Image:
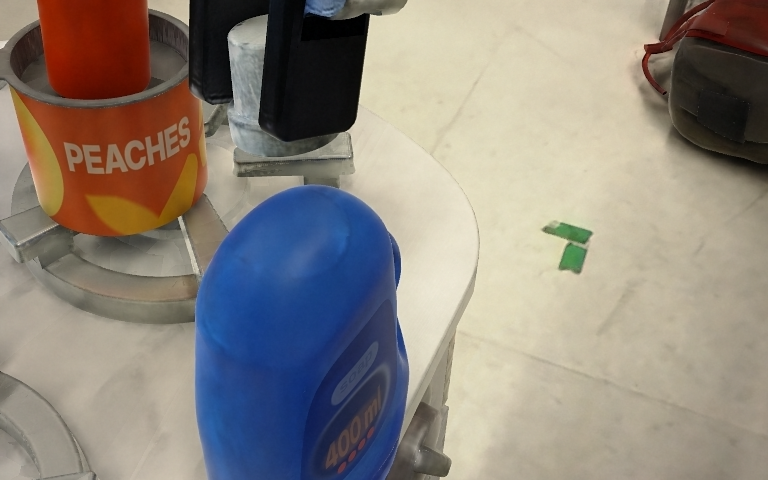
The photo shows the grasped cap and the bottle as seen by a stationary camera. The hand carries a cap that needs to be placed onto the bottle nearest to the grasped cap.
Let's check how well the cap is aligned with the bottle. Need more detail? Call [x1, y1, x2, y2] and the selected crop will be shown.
[170, 40, 390, 260]
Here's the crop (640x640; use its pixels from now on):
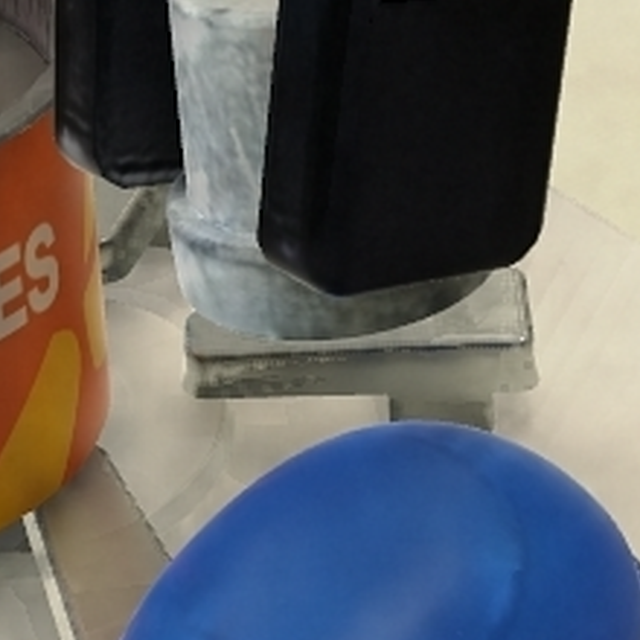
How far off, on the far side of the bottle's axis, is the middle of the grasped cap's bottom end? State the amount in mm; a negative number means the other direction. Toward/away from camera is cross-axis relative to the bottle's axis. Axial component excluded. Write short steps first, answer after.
Lower end at [342, 263], bottle at [385, 494]
Gap along the axis ≈ 18.2 mm
Pushed straight on, it lands at [354, 436]
Its miss has a component of 59.8 px farther from the camera
Scale that way ≈ 8.22 px/mm
Offset = 59.8 / 8.22 = 7.3 mm
Answer: 7.3
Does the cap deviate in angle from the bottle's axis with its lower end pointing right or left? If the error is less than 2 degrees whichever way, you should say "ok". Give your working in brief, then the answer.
Lower end at [342, 263]
10 mm back along its center line: [324, 146]
If it were straight, that would be at [335, 158]
The difference has a component of 10.2 px left
At about 13.24 px/mm, that's 10.2 / 13.24 = 0.8 mm
Its back end leans asin(0.8 / 10) = 5° that way, so its lower end points right
Answer: Right
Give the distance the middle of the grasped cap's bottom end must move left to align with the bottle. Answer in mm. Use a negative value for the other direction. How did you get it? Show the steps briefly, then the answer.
Lower end at [342, 263], bottle at [385, 494]
Gap along the axis ≈ 18.2 mm
Pushed straight on, it lands at [354, 436]
Its miss has a component of 27.7 px left
Scale that way ≈ 12.19 px/mm
Offset = 27.7 / 12.19 = 2.3 mm
Answer: -2.3
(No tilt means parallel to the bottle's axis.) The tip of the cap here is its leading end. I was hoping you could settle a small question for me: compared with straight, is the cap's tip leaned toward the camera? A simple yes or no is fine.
Yes
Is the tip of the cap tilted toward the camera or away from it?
toward
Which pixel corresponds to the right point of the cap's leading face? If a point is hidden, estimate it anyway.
[503, 243]
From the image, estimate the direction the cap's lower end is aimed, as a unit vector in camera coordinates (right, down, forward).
[0.08, 0.82, 0.57]
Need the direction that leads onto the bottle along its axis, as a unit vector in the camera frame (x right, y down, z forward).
[-0.02, 0.70, 0.71]
